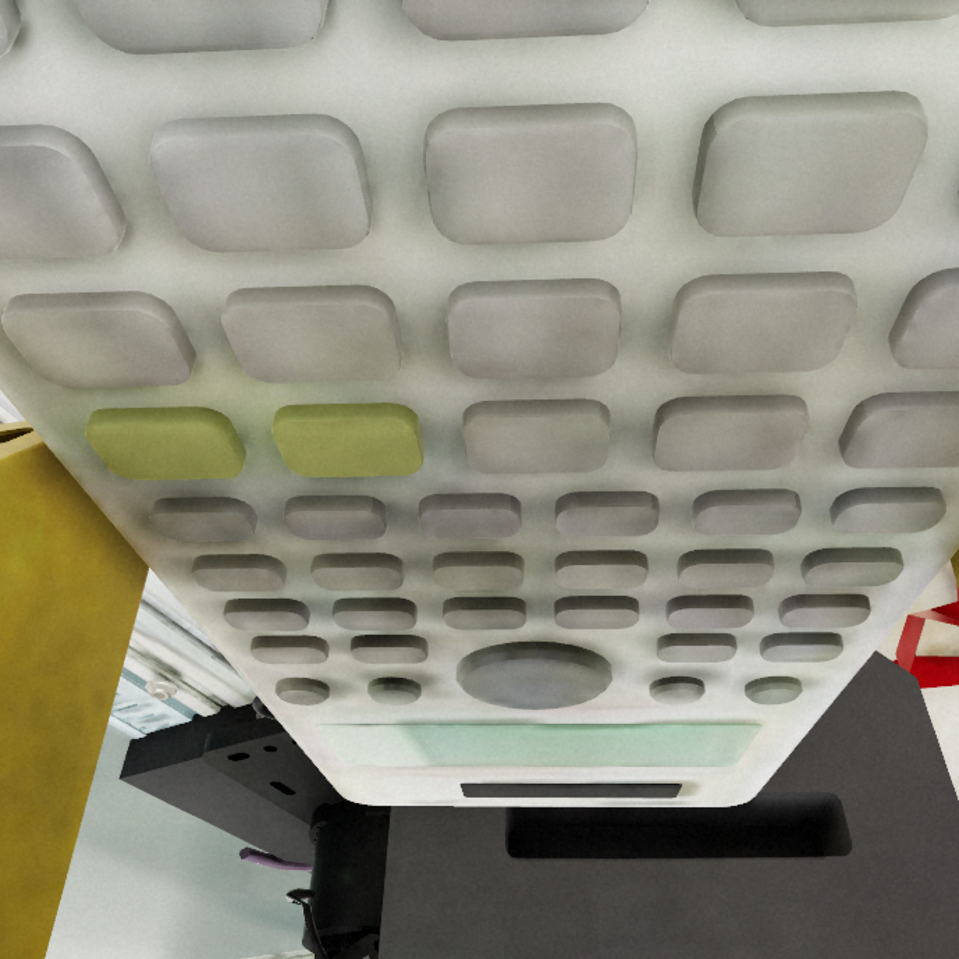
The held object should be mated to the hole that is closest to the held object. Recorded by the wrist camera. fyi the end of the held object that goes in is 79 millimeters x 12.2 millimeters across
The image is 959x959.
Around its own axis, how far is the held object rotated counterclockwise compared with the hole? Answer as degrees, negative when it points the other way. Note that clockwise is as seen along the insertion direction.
-1
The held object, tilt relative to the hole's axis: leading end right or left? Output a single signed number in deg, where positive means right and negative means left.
-1
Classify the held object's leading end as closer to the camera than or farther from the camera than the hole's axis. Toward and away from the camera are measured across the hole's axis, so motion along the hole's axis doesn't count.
closer
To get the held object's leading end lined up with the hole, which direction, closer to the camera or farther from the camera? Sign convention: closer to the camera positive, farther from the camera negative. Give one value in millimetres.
-16.0
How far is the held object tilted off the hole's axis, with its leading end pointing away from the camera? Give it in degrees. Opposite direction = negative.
+9
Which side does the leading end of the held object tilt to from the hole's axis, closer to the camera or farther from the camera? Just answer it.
farther
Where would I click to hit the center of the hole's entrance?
[675, 825]
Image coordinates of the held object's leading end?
[544, 778]
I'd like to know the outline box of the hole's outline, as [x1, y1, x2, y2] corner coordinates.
[505, 791, 855, 859]
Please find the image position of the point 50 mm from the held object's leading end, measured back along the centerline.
[542, 690]
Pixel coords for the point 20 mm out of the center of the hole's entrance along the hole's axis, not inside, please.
[685, 791]
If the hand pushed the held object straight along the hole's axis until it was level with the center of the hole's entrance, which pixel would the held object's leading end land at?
[543, 860]
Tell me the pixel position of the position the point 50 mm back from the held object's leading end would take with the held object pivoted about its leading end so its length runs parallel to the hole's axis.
[546, 641]
